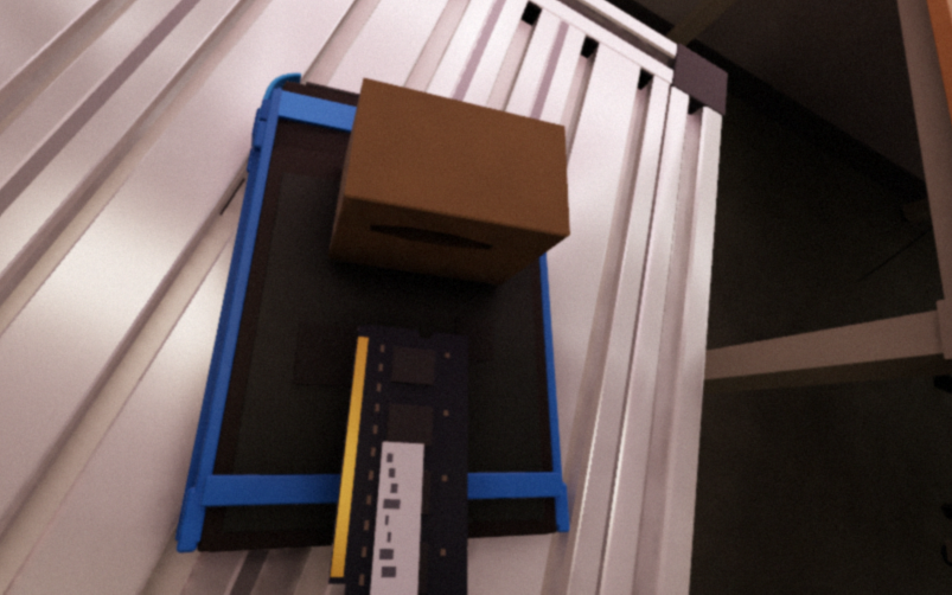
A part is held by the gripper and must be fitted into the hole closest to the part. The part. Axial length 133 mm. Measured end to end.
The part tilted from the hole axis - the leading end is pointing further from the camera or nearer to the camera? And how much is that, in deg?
further, 6 deg

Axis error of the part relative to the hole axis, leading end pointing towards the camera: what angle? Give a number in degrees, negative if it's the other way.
-6

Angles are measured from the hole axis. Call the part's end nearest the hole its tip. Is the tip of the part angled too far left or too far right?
Too far left

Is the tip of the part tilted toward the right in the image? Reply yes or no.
no

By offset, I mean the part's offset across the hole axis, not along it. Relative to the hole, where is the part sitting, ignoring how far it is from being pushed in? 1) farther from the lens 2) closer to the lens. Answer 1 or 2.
1

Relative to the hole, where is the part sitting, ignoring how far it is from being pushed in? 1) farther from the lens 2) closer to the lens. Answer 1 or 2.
1
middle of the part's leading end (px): (414, 330)
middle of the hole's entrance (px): (432, 237)
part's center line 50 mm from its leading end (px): (401, 553)
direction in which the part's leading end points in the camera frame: [0.02, -0.85, 0.52]
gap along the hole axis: 25.2 mm
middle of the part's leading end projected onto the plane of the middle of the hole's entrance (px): (421, 244)
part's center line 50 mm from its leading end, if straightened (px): (395, 550)
